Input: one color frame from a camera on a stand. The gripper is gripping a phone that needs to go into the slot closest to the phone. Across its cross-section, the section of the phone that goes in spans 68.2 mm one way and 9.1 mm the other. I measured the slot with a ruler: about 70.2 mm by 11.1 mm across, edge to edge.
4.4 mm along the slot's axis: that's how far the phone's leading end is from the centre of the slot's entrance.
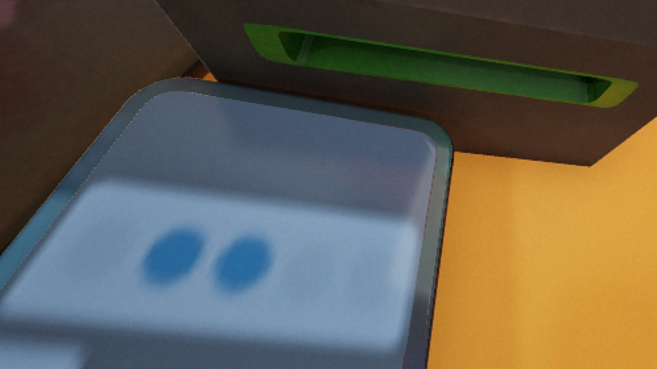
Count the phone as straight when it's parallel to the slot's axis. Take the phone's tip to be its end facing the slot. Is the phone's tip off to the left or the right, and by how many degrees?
The right, 3.6°

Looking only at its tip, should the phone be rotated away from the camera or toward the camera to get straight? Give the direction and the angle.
Toward the camera, 6.7°

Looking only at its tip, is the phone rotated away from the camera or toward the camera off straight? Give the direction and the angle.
Away from the camera, 6.7°

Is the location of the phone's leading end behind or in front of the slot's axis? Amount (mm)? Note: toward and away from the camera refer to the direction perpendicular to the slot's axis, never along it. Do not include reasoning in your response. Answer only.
Behind, 21 mm
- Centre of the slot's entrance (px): (453, 71)
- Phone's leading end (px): (315, 106)
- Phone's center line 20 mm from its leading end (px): (282, 184)
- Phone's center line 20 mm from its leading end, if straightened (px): (289, 189)
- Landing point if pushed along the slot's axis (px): (320, 90)
